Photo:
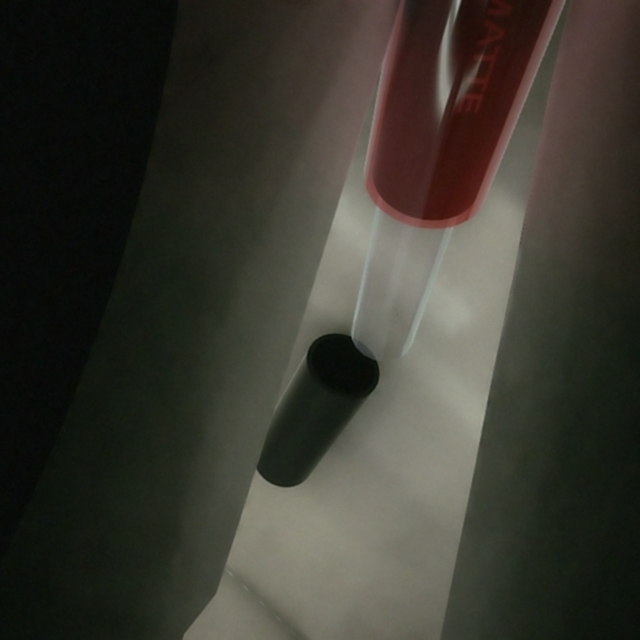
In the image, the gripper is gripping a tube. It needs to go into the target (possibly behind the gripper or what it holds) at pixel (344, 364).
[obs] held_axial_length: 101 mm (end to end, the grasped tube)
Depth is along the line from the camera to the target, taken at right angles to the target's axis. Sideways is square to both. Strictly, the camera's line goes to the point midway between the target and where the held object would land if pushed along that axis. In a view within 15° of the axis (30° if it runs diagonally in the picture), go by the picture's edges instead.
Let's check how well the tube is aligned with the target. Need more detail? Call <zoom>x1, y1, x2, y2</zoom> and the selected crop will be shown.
<zoom>240, 100, 560, 420</zoom>
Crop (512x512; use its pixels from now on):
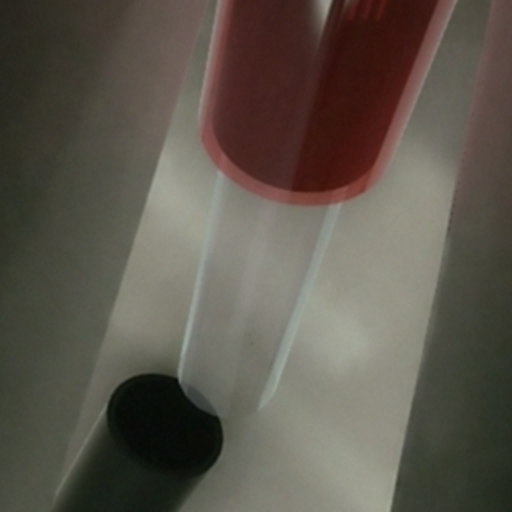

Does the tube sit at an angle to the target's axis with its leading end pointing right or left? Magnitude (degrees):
Right, 10°

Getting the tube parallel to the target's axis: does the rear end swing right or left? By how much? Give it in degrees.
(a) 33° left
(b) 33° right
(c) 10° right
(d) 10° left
c

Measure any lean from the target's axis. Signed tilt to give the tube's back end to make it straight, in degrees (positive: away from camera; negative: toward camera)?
+12°

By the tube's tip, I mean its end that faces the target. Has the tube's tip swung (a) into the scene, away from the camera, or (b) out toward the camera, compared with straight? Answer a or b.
a

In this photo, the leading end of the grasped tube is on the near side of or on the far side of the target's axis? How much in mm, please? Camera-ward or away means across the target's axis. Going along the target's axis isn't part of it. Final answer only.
Far side, 3 mm
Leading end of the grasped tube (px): [227, 374]
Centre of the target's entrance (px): [166, 423]
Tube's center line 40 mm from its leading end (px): [309, 86]
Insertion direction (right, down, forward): [-0.32, 0.58, 0.75]
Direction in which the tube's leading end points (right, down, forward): [-0.07, 0.53, 0.84]
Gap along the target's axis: 9 mm
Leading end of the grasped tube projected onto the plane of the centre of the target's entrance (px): [195, 421]
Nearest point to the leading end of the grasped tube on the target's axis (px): [197, 376]
